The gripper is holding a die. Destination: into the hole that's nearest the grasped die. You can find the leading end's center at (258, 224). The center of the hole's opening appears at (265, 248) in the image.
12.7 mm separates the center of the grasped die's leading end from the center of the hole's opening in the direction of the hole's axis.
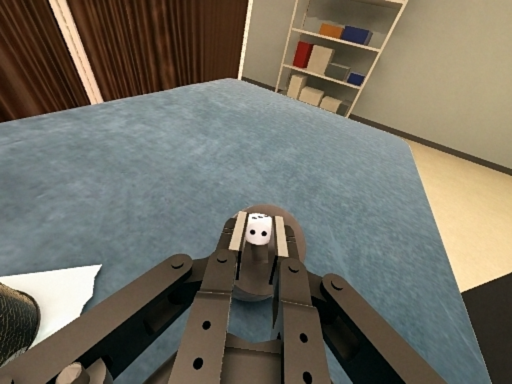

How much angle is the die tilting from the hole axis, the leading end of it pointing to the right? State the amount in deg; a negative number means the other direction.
14
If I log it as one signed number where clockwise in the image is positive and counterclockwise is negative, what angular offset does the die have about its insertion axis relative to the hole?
11°
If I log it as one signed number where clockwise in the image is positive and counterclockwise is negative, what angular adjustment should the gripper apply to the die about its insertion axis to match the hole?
-11°
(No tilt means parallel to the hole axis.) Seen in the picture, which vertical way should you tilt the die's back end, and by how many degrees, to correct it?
Up, 17°
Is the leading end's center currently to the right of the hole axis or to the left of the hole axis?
Left
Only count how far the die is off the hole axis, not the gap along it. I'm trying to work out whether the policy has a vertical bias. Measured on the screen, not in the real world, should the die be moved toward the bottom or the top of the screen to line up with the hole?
Bottom
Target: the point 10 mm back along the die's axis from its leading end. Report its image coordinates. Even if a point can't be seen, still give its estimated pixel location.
(258, 229)
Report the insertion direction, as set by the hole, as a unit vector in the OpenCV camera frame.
[-0.21, 0.13, 0.97]
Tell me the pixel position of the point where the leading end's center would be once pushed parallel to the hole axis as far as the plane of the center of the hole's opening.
(255, 223)
